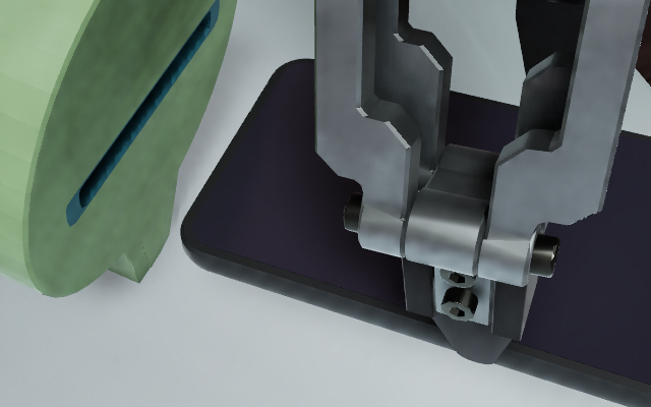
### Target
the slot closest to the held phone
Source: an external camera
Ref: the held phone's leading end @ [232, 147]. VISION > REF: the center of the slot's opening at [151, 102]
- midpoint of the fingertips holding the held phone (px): [515, 239]
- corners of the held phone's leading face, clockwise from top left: [278, 59], [281, 79], [179, 248], [172, 230]
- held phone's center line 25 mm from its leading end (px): [320, 172]
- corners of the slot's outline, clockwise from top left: [211, 7], [210, 31], [81, 212], [78, 192]
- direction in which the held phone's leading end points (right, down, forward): [-0.92, -0.26, 0.28]
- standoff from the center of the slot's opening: 25.2 mm
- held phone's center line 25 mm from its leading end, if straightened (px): [319, 185]
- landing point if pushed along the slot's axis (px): [145, 110]
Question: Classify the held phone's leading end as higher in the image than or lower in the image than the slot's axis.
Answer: lower
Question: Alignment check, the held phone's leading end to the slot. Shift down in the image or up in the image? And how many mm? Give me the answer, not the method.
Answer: 2.5 mm up
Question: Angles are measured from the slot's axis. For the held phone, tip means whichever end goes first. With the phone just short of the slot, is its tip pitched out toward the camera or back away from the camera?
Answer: Back away from the camera
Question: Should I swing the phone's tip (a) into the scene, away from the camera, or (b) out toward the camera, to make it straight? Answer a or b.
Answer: b
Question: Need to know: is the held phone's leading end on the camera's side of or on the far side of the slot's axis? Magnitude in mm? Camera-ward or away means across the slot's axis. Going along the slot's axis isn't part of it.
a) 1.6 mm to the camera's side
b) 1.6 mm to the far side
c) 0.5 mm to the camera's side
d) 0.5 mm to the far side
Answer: a
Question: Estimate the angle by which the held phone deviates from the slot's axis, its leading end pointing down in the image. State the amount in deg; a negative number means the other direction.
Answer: 7.6
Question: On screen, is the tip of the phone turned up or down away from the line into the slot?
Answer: down
